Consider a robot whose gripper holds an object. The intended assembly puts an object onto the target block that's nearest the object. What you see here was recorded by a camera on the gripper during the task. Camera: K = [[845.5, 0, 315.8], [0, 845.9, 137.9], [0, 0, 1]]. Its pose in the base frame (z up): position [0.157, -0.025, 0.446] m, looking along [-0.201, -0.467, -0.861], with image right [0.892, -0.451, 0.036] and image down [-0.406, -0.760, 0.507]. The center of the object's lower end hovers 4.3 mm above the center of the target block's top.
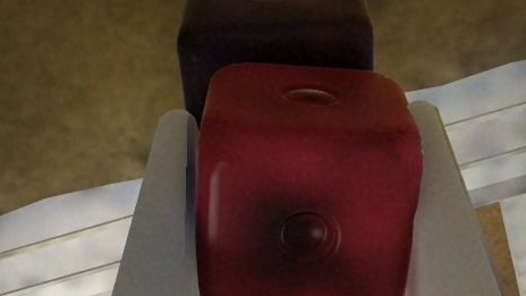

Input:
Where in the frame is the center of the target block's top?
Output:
(279, 118)

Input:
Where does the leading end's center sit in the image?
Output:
(300, 147)

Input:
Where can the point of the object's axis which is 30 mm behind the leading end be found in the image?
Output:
(305, 228)

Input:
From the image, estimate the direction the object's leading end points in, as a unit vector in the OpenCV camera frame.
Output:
[-0.04, -0.39, 0.92]

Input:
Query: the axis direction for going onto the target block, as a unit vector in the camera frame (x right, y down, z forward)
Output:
[-0.04, -0.51, 0.86]

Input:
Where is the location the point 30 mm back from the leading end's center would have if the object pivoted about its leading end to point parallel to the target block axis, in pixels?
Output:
(304, 249)

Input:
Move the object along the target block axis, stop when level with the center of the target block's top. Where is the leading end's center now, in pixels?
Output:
(299, 135)

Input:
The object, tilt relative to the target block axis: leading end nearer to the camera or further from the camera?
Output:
further

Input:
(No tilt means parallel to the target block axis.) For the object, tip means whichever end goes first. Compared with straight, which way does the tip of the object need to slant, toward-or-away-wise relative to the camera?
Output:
Toward the camera

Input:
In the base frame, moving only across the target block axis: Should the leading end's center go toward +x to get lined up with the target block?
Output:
no

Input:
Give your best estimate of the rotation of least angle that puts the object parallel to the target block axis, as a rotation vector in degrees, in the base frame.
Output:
[6, -4, 0]

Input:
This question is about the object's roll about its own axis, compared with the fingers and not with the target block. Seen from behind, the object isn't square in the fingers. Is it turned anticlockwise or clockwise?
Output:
clockwise

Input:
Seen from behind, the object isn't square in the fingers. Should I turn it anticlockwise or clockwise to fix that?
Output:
anticlockwise

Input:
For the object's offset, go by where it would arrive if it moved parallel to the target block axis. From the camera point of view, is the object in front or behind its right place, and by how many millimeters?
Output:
Behind, 3.8 mm

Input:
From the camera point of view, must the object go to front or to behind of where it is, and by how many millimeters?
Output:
To front, 3.8 mm

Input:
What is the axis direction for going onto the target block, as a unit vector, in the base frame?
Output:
[0.00, 0.00, -1.00]

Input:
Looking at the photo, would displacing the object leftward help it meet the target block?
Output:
Yes

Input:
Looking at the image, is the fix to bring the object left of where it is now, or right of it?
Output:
The fix is to bring it left.

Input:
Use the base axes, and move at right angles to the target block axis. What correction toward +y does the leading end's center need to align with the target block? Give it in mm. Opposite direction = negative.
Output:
+5.1

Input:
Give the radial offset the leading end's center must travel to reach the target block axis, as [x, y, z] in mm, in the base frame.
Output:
[-1.6, 5.1, 0.0]

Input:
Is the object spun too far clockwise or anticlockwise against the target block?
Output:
clockwise

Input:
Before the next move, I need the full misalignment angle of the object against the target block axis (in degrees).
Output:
7 degrees
